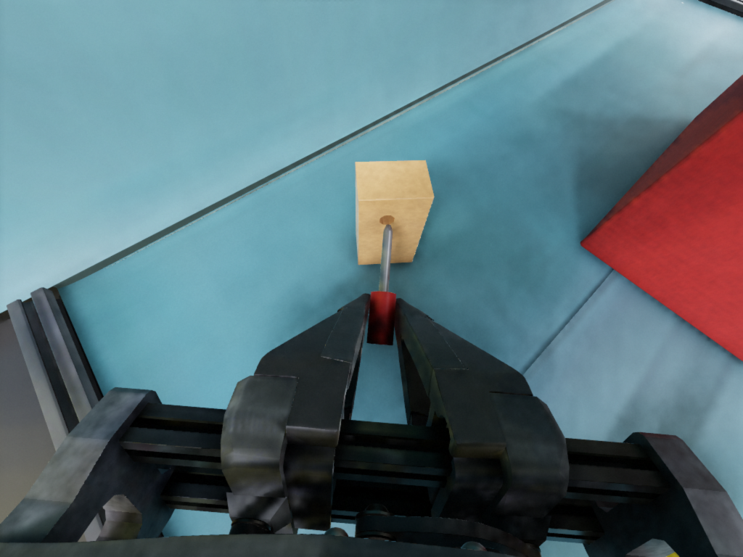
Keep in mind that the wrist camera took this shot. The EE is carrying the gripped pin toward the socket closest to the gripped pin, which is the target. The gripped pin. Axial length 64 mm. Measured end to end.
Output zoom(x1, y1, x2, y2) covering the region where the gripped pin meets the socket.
zoom(330, 180, 440, 290)
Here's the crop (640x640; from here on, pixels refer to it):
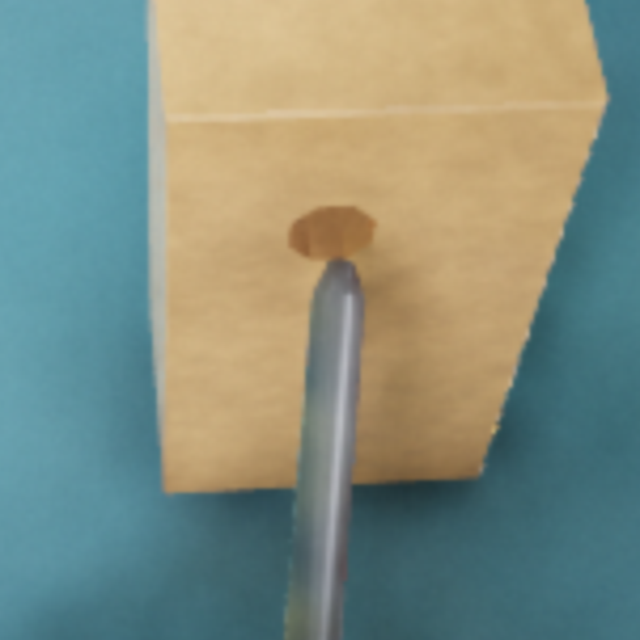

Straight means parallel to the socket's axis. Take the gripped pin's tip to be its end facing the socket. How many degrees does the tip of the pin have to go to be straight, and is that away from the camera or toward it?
13.4°, away from the camera

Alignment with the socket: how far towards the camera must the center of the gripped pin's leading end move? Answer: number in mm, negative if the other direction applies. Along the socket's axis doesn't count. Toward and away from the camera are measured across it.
-4.8

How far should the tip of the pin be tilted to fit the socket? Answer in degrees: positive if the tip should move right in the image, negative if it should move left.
-11.2°
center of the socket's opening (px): (331,233)
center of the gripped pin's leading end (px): (340,262)
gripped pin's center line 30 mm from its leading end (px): (317,572)
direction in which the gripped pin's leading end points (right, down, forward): [0.08, -0.98, 0.20]
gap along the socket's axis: 7.1 mm
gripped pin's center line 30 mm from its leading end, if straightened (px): (379,543)
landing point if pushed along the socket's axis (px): (332,202)
